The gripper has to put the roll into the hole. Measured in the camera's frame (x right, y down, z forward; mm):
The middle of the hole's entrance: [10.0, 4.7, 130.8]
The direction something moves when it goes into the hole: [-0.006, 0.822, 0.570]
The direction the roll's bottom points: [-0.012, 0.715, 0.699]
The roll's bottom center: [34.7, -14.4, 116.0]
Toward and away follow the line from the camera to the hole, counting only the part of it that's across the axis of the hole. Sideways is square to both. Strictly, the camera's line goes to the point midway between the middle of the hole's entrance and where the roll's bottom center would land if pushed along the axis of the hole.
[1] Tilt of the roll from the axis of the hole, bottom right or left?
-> left
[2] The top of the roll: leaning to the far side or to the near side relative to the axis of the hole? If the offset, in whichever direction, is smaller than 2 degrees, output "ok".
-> near side
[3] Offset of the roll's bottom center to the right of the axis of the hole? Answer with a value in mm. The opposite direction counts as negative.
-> 24
